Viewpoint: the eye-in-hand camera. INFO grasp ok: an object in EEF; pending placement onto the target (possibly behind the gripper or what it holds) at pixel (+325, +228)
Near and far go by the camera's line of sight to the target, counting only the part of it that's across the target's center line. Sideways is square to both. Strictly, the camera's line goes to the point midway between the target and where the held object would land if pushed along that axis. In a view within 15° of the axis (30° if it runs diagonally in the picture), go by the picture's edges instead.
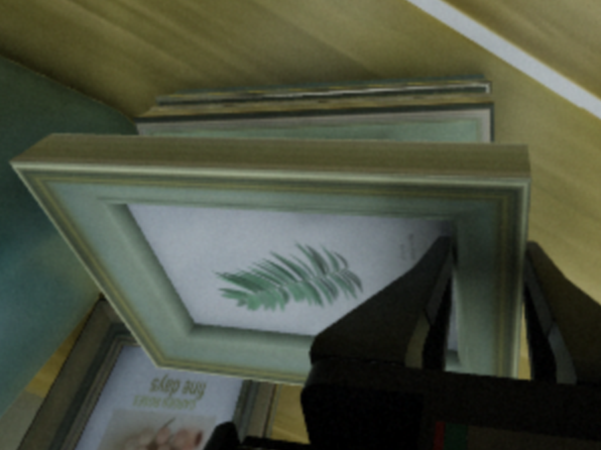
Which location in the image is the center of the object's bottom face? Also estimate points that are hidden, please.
(306,263)

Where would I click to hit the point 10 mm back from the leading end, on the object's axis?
(297,282)

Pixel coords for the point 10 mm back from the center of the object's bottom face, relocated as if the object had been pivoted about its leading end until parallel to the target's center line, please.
(299,279)

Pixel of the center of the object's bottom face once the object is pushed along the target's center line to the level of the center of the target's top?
(328,209)

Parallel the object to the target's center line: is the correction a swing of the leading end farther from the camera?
yes

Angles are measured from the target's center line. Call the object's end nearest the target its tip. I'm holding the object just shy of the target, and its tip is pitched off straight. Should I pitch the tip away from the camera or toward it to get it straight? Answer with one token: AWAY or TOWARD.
AWAY

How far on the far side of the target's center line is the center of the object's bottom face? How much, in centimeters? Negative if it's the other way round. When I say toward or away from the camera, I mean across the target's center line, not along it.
-1.30

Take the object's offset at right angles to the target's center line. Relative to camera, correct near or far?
Far
